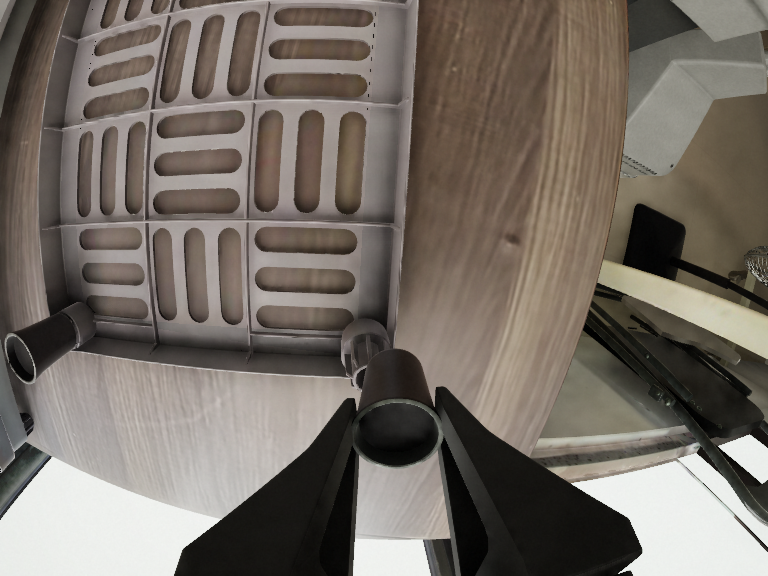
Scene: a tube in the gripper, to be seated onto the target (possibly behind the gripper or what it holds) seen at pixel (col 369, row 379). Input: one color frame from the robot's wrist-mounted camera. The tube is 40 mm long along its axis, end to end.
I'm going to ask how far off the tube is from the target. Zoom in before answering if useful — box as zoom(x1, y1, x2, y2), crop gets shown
zoom(280, 280, 450, 450)
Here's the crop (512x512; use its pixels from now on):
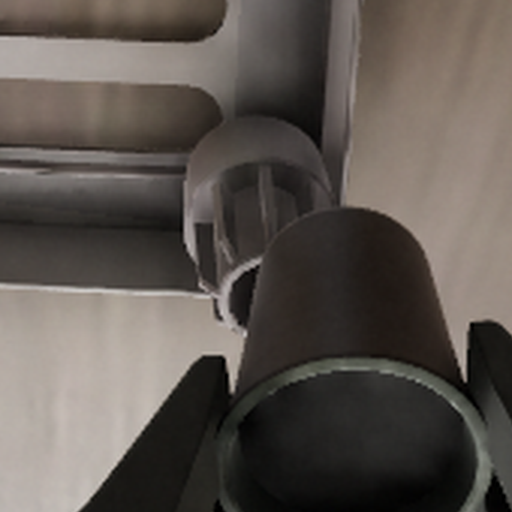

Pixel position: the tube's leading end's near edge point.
(329, 202)

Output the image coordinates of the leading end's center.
(344, 279)

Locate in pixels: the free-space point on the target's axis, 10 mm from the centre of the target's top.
(275, 338)

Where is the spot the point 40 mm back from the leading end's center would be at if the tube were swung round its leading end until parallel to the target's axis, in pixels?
(398, 471)

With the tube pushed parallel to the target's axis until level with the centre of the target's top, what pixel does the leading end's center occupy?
(340, 265)

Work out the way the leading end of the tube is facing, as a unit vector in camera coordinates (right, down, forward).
[0.00, -0.26, 0.97]

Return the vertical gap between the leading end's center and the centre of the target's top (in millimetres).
3.9 mm

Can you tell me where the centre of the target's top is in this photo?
(269, 299)

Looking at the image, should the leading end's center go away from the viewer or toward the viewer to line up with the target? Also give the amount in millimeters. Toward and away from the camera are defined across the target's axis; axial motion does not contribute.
Away, 3.1 mm

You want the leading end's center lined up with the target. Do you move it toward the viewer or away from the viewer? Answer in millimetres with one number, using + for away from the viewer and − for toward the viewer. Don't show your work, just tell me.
3.1
